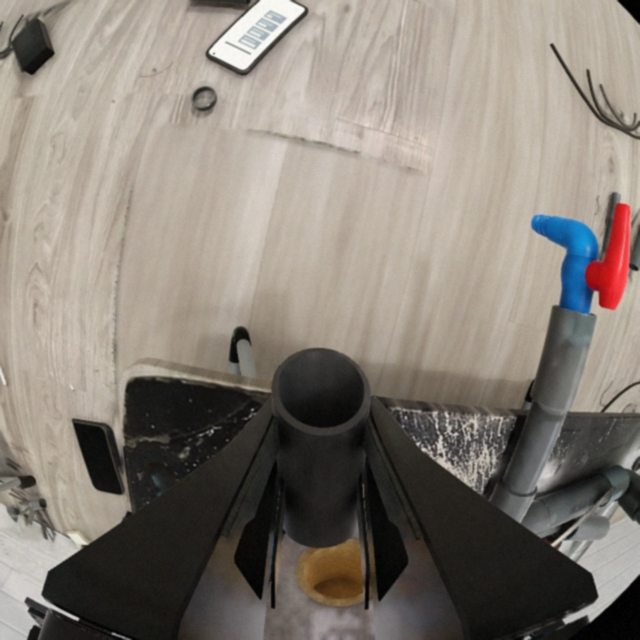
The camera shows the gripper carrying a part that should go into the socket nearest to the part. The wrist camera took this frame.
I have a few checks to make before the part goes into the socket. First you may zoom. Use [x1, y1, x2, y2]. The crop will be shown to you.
[150, 320, 470, 640]
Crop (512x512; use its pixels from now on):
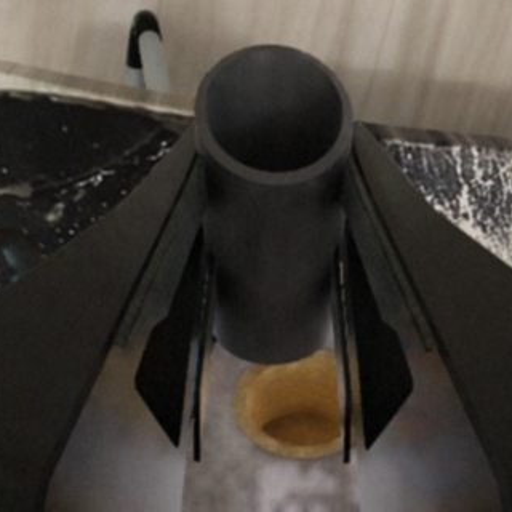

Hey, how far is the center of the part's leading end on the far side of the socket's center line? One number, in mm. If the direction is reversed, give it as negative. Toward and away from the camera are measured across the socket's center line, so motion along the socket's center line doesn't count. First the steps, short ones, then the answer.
Leading end at [271, 319], socket at [304, 399]
Gap along the axis ≈ 32.4 mm
Pushed straight in, it lands at [272, 395]
Its miss has a component of 3.8 px further from the camera
Scale that way ≈ 3.01 px/mm
Offset = 3.8 / 3.01 = 1.3 mm
=> 1.3
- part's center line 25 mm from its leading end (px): [272, 236]
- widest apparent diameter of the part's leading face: 122 px
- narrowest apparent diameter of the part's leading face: 87 px
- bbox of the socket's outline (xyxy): [247, 357, 362, 446]
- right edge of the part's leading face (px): [333, 320]
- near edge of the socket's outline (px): [304, 446]
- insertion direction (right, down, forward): [0.01, 0.97, 0.24]
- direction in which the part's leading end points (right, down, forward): [-0.01, 0.97, 0.24]
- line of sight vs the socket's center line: 32 degrees
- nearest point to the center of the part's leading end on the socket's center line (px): [309, 323]
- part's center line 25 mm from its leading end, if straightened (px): [271, 235]
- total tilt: 1 degree
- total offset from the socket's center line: 8.2 mm
